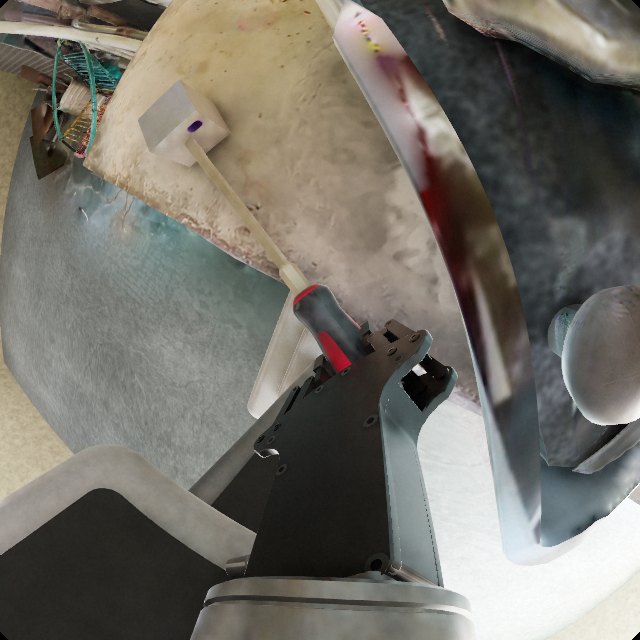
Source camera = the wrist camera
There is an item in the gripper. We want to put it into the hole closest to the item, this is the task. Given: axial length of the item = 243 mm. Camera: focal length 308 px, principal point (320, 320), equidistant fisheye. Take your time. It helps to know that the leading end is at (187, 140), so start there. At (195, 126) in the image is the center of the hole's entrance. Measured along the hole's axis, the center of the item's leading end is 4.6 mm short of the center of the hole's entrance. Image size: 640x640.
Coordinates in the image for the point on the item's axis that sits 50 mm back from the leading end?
(221, 184)

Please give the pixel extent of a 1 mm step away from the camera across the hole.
0.8

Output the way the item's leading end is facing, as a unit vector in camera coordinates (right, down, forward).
[-0.61, -0.80, -0.01]

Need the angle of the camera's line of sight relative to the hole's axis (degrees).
49.2°

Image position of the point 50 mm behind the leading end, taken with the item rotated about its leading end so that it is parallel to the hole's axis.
(213, 191)

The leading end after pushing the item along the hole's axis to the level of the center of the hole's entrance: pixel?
(185, 135)

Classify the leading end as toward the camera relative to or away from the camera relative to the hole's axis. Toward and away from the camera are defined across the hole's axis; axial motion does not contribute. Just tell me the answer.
away

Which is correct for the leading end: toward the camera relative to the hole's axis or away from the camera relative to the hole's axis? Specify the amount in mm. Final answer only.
away, 5 mm

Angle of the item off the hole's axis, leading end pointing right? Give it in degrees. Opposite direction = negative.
-8.4

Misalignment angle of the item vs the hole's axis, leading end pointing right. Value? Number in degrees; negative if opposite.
-8.4

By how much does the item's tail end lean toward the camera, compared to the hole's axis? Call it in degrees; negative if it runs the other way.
2.1

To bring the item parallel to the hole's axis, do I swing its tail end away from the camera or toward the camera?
away
